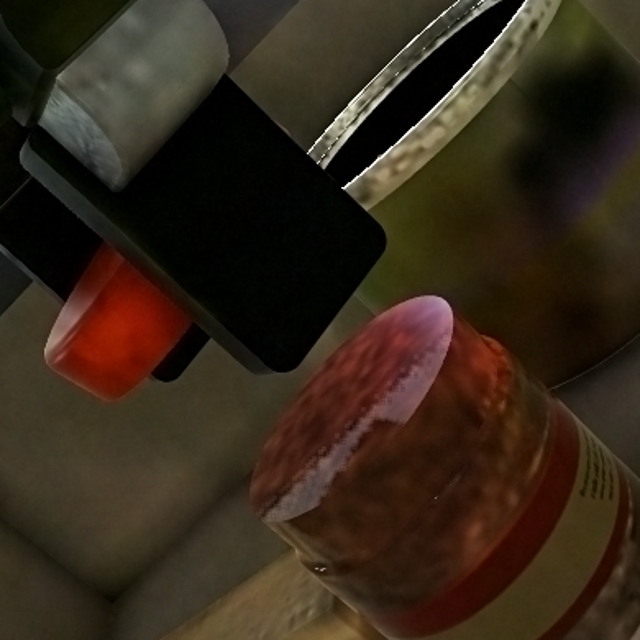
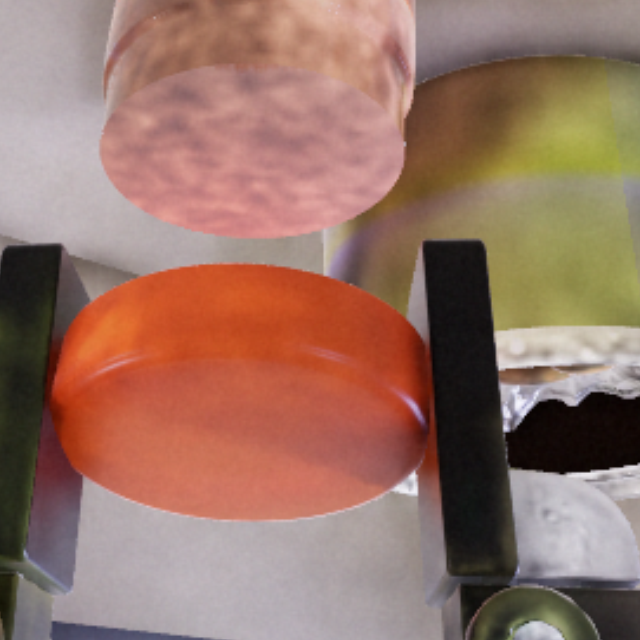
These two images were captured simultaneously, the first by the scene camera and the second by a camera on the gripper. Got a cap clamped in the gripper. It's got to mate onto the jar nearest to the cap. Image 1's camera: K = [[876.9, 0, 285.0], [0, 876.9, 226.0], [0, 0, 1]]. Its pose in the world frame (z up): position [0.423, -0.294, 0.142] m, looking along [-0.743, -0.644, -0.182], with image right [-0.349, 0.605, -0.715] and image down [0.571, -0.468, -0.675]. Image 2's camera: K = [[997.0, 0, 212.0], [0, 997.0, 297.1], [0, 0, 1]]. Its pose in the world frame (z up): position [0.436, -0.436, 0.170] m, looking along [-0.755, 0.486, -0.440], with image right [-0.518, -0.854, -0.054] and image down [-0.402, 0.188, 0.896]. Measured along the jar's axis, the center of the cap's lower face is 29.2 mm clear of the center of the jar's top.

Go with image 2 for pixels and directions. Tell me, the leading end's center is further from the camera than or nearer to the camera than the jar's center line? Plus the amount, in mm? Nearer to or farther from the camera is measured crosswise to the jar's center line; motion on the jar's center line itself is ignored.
0 mm
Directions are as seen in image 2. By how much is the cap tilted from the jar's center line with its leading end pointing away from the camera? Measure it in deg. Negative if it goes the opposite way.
+9
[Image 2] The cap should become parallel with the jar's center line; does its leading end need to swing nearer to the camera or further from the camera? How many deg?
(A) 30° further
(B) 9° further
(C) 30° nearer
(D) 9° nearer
D
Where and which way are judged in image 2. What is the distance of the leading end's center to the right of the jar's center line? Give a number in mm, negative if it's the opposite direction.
0
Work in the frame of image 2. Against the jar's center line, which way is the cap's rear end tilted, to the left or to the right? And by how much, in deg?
0°
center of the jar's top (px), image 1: (346, 402)
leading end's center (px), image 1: (195, 262)
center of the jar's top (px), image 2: (250, 162)
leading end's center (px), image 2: (243, 371)
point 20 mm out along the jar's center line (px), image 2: (243, 300)
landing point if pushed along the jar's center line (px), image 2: (252, 164)
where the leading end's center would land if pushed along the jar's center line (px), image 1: (347, 399)
